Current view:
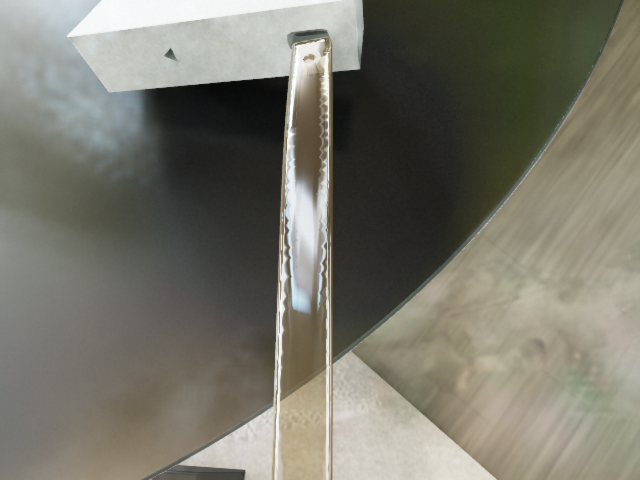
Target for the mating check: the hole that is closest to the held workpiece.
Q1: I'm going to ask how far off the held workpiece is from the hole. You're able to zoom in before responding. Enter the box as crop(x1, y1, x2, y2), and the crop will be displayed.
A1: crop(270, 10, 400, 140)
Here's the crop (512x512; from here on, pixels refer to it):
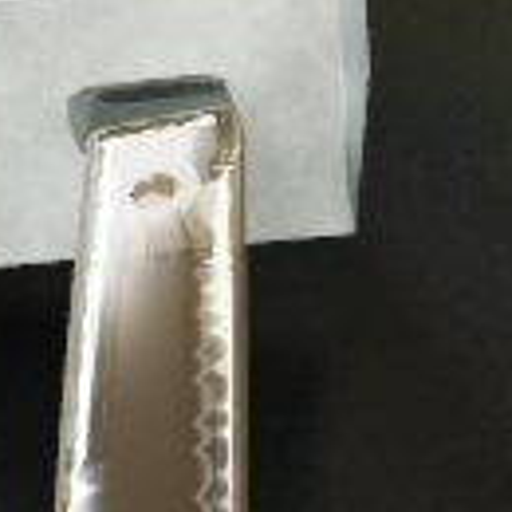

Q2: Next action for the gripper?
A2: Tilt the held workpiece's rear end 7 degrees left and 2 degrees closer to the camera, pivoting on its leading end. Shift the held workpiece 2 mm left. Then push it straight in.

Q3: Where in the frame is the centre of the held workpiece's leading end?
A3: (165, 134)

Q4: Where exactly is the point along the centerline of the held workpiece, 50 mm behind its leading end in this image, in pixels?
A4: (154, 503)

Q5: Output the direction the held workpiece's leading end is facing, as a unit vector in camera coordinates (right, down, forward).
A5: [0.01, -0.88, 0.47]

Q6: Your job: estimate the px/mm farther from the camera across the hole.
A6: 10.0

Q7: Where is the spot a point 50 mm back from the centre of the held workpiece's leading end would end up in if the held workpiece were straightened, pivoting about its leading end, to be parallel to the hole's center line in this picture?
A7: (87, 467)

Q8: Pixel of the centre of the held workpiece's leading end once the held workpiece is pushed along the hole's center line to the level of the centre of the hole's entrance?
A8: (167, 124)
